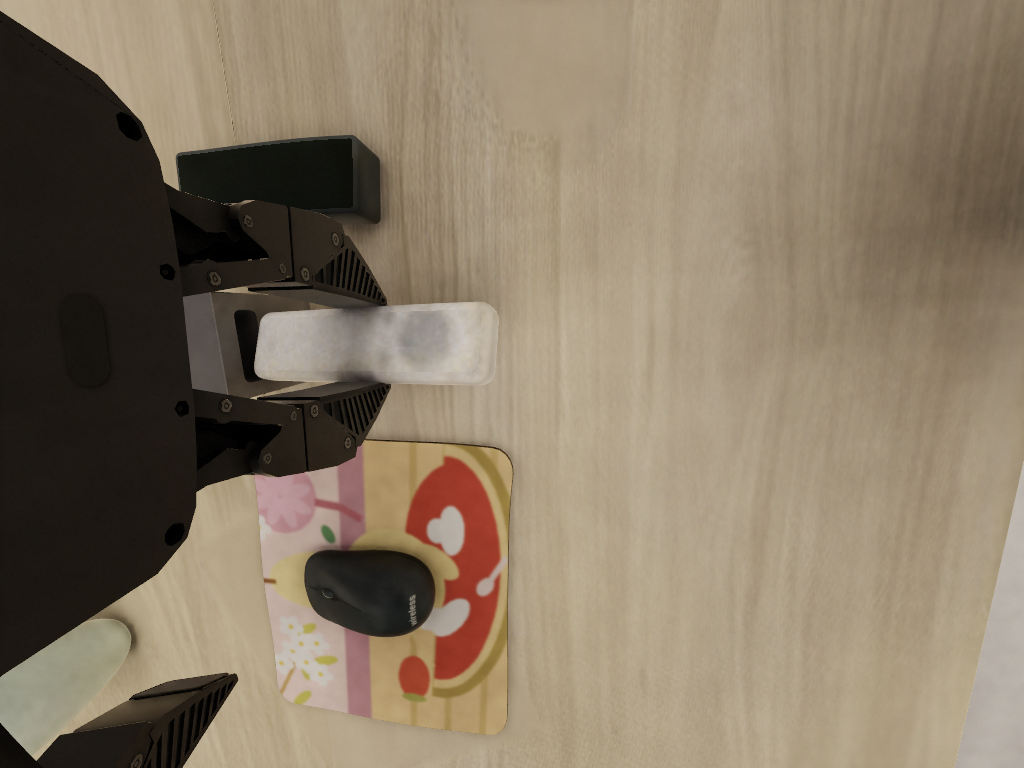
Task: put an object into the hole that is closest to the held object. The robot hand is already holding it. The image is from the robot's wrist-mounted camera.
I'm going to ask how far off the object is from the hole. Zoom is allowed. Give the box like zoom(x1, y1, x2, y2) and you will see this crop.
zoom(200, 200, 510, 510)
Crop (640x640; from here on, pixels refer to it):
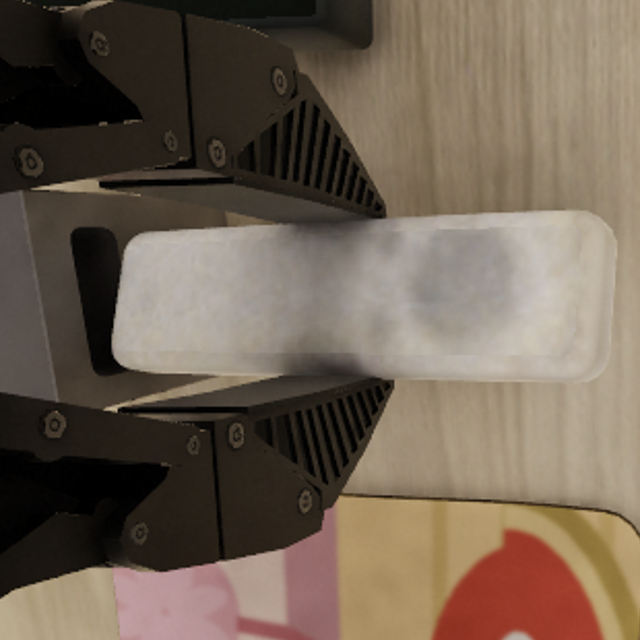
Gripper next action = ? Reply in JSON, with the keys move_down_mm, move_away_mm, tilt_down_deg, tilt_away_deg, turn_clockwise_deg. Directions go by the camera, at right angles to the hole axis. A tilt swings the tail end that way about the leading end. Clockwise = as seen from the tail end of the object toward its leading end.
{"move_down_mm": -0.3, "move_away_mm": -5.4, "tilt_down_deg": 0, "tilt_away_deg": 12, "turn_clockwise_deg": -19}
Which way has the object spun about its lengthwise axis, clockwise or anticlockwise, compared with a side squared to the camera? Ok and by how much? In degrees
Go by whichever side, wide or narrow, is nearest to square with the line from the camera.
14.2° clockwise
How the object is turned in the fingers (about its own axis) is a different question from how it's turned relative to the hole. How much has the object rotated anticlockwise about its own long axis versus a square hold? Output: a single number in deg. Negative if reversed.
-13.8
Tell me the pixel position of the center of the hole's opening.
[104, 301]
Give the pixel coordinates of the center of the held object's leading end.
[132, 302]
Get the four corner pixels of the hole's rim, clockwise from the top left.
[68, 226], [114, 226], [136, 369], [93, 379]
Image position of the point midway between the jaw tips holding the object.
[340, 298]
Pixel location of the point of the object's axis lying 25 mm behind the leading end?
[199, 301]
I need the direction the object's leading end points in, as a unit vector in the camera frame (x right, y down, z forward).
[-0.95, -0.02, 0.32]
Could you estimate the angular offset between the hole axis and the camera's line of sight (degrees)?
48.2
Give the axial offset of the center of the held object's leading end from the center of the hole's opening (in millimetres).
4.2
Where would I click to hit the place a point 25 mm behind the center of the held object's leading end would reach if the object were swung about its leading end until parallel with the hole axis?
[213, 300]
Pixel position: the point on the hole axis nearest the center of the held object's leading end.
[117, 301]
